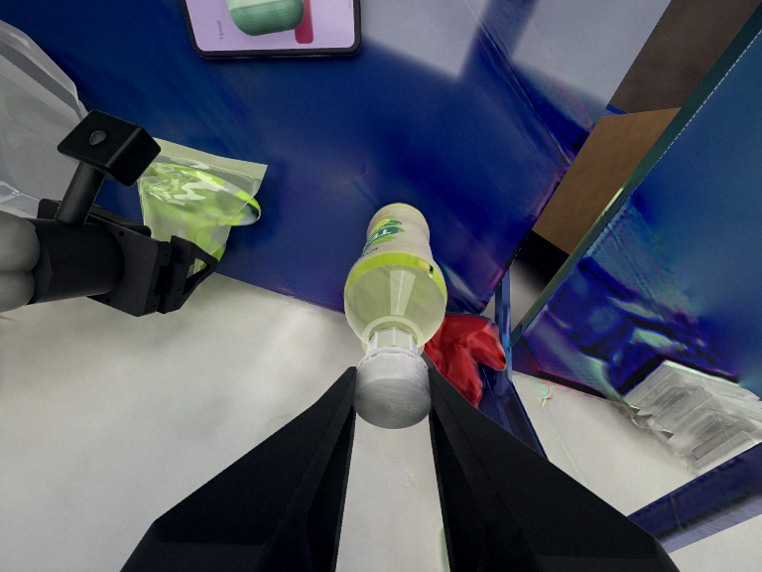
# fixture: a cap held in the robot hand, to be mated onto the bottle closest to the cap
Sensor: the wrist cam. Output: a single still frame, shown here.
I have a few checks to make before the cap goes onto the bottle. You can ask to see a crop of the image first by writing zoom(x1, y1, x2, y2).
zoom(330, 310, 460, 440)
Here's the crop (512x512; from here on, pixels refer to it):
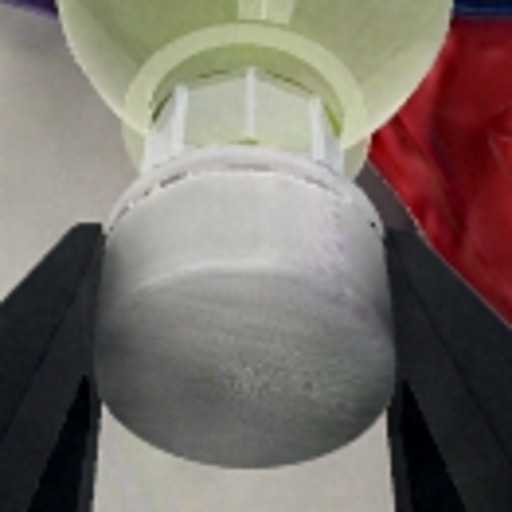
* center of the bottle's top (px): (242, 211)
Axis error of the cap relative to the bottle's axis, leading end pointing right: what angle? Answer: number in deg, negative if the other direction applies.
-1
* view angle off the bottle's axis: 44°
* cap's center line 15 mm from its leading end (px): (243, 369)
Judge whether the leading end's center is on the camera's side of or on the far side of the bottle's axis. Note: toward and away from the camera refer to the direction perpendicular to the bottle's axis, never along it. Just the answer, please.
camera's side
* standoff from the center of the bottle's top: 8.1 mm
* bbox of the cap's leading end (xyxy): [104, 143, 386, 347]
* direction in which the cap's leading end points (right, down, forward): [0.05, -0.48, 0.88]
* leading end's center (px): (244, 252)
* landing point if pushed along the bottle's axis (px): (245, 199)
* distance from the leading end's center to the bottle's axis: 1.9 mm
